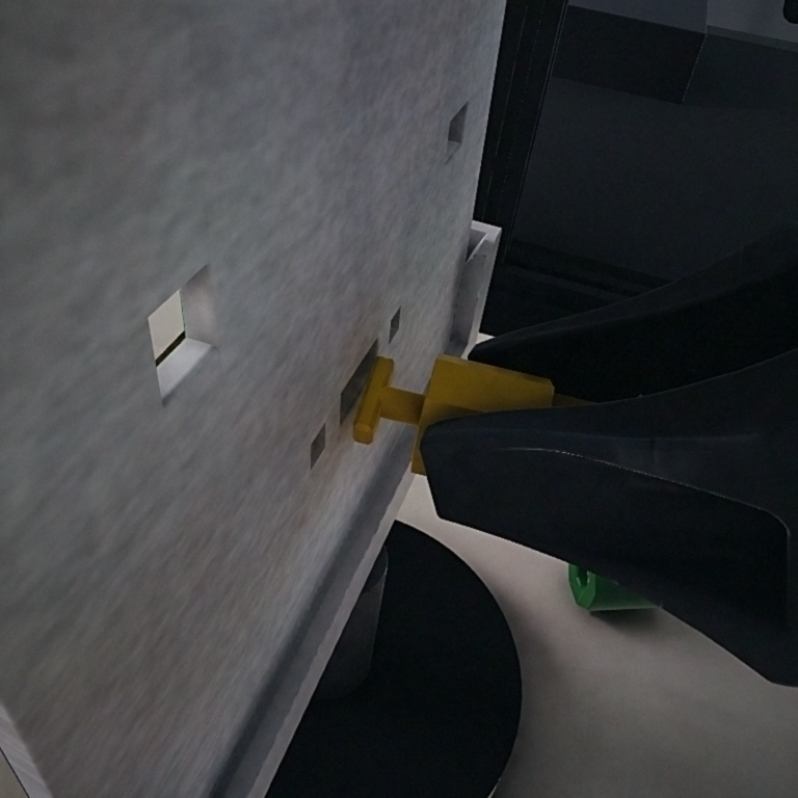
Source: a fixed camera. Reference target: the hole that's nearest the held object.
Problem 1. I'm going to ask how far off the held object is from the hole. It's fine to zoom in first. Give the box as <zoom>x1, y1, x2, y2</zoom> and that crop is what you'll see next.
<zoom>310, 270, 540, 500</zoom>
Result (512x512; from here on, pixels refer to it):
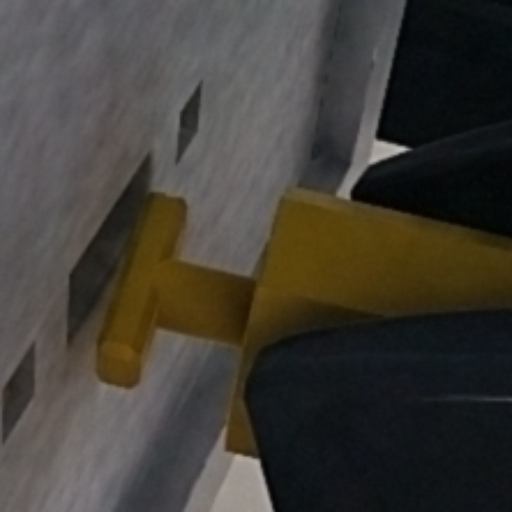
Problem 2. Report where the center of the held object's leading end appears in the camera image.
[120, 282]
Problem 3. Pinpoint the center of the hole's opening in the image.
[112, 244]
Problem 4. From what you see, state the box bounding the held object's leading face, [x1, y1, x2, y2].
[92, 183, 148, 385]
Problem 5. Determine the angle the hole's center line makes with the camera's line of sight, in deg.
75°
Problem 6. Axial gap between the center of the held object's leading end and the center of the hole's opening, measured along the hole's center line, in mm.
2.9 mm
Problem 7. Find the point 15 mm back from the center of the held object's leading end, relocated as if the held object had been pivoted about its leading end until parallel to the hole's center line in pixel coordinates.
[265, 325]
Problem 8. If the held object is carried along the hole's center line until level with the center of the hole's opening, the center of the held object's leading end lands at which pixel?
[93, 274]
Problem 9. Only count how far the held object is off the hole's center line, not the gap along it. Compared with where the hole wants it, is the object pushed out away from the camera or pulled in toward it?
Pulled in
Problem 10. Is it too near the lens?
Yes
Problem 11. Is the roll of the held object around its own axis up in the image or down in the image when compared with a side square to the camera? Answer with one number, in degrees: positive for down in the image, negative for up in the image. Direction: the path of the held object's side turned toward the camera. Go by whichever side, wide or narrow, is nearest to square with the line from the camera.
-34
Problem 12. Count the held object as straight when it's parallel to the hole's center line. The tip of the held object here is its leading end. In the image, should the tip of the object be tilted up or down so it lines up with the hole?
up
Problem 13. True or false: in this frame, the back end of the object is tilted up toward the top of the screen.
True
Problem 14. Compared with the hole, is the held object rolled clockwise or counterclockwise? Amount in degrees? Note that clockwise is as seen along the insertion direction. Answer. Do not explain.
Counterclockwise, 14°
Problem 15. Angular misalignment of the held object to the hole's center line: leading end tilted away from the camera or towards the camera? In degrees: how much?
Towards, 7°
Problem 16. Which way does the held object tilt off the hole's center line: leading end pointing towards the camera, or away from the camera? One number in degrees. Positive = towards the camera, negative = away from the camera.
7
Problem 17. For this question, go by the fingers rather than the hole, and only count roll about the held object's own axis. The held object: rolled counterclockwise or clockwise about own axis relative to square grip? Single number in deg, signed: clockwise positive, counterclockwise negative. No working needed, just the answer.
-16
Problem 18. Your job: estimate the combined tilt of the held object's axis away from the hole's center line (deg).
7°
